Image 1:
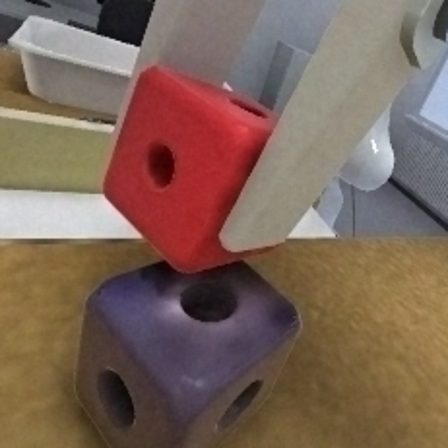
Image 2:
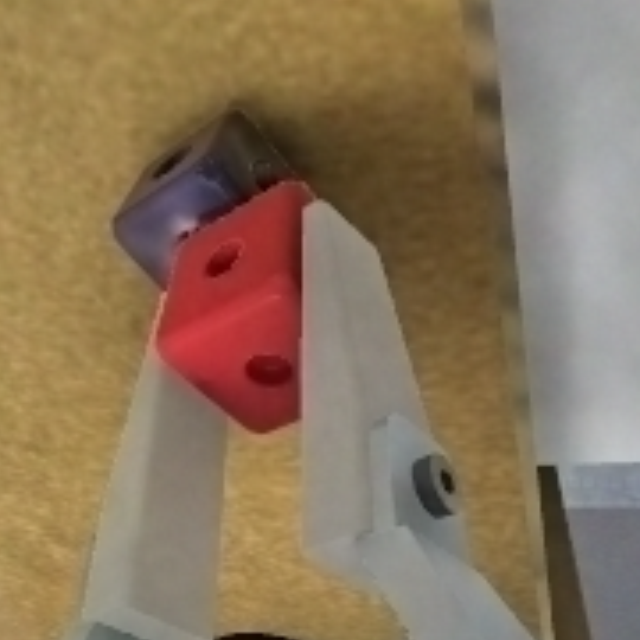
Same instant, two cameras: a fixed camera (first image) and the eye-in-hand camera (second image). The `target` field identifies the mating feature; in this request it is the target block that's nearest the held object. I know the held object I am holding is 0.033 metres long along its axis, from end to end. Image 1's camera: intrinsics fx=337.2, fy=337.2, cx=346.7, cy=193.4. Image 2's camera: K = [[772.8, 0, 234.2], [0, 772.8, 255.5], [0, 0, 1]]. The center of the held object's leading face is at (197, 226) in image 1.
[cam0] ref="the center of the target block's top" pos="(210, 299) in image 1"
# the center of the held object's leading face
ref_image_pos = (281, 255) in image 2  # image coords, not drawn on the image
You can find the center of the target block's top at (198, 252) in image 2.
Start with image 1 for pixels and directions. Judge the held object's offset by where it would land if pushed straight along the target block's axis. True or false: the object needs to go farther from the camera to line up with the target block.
False
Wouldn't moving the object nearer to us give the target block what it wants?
Yes
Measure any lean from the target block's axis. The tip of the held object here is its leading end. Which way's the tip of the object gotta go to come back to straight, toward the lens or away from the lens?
Away
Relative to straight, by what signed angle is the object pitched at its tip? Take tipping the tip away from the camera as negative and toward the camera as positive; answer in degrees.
+6°
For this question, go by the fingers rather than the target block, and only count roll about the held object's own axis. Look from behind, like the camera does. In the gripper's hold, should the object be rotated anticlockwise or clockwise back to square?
It should be rotated anticlockwise by 2 degrees.
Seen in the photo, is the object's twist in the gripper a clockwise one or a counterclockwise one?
It's a clockwise twist.
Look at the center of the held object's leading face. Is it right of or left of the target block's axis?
Left
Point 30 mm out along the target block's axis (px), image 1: (250, 182)
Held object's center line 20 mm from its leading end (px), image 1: (226, 158)
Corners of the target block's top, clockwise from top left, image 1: (87, 281), (222, 237), (309, 313), (190, 405)
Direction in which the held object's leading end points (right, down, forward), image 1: [-0.47, 0.85, 0.24]
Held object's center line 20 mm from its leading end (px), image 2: (274, 320)
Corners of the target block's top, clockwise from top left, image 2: (103, 233), (206, 164), (297, 272), (192, 327)
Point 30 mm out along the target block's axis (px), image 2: (162, 335)
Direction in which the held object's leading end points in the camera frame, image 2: [0.11, -0.66, 0.75]
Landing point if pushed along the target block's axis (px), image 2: (284, 243)
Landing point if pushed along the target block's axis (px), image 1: (193, 240)
